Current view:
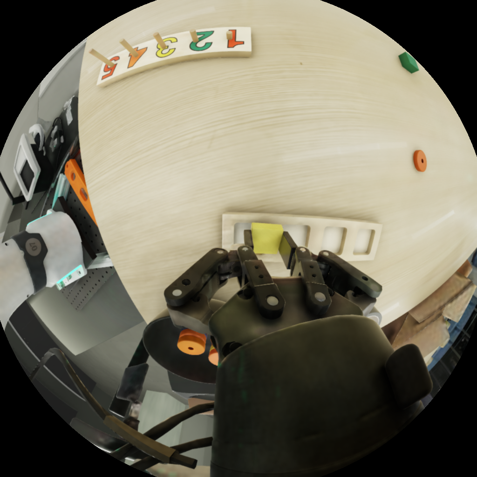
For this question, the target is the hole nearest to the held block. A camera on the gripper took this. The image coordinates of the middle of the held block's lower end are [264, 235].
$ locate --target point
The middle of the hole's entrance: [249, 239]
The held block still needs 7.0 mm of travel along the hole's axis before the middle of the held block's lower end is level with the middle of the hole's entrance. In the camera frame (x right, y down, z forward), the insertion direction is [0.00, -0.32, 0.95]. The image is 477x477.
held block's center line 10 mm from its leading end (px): [265, 241]
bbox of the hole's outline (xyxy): [233, 222, 266, 255]
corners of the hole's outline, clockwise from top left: [234, 222], [266, 223], [263, 255], [233, 254]
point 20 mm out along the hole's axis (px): [250, 246]
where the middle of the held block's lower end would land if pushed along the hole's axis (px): [263, 233]
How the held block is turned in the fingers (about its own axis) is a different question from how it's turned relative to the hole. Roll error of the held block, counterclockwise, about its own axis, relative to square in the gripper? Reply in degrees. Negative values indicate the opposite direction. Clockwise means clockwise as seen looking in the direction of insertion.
-2.4
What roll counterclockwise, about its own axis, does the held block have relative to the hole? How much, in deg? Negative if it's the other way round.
-2.4
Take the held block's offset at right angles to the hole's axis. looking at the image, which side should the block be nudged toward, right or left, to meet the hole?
left
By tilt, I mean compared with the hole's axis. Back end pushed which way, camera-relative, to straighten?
Toward the camera.
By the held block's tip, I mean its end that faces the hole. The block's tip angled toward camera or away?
toward
